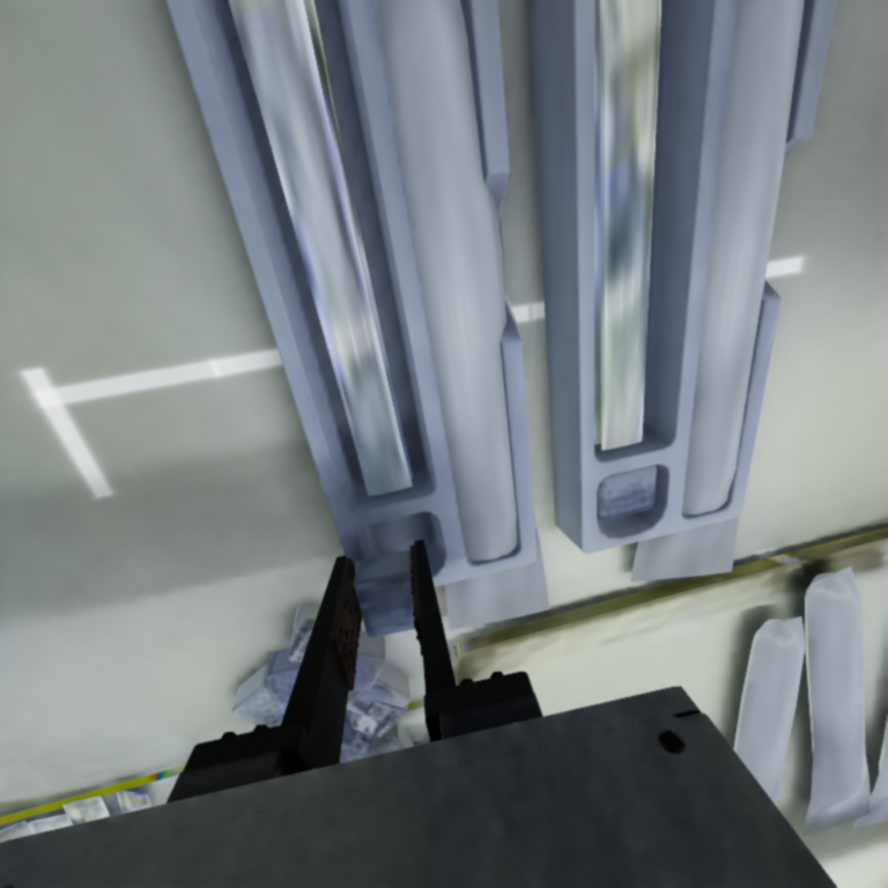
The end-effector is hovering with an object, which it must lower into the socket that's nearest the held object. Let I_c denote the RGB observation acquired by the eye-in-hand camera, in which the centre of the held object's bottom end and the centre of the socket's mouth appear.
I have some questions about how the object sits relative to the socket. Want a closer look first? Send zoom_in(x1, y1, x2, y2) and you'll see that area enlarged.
zoom_in(310, 490, 500, 680)
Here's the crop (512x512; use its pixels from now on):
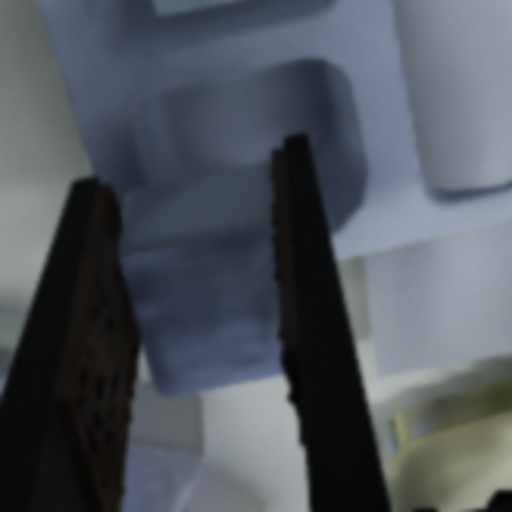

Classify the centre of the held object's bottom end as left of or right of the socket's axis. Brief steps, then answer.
Leading end at x=220, y=242, socket at x=254, y=161
Gap along the axis ≈ 2.7 mm
Pushed straight in, it lands at x=219, y=231
Its miss has a component of 40.2 px left
Scale that way ≈ 5.75 px/mm
Offset = 40.2 / 5.75 = 7.0 mm
=> Left

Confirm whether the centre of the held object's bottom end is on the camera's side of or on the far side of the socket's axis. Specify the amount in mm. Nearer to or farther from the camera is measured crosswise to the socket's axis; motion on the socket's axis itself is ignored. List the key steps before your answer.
Leading end at x=220, y=242, socket at x=254, y=161
Gap along the axis ≈ 2.7 mm
Pushed straight in, it lands at x=219, y=231
Its miss has a component of 65.1 px away from the camera
Scale that way ≈ 4.58 px/mm
Offset = 65.1 / 4.58 = 14.2 mm
=> Far side, 14.2 mm

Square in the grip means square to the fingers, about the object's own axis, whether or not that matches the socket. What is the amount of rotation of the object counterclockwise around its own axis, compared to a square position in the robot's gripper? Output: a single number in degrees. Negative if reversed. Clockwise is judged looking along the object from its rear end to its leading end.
-1

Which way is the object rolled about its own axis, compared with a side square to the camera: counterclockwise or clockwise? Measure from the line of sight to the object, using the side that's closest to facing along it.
Counterclockwise
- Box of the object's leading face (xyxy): [122, 154, 311, 324]
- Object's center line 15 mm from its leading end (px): x=219, y=306
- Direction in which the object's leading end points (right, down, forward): [-0.11, -0.38, 0.92]
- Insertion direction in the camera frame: [-0.16, -0.38, 0.91]
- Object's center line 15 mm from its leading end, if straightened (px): x=224, y=306
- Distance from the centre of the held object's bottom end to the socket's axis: 15.8 mm
